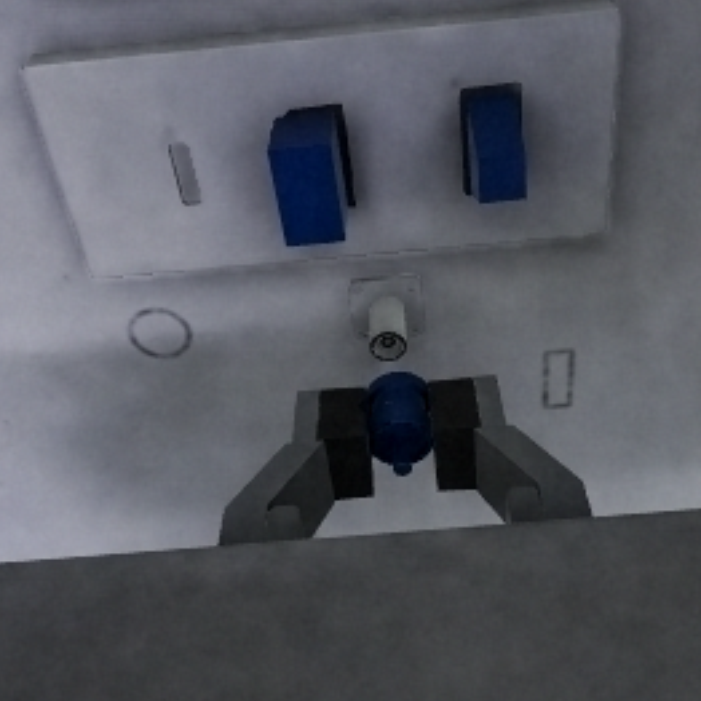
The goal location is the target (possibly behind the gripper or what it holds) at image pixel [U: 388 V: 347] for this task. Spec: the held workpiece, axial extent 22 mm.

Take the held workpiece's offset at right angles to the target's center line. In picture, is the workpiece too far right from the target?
Yes

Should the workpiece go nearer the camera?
Yes
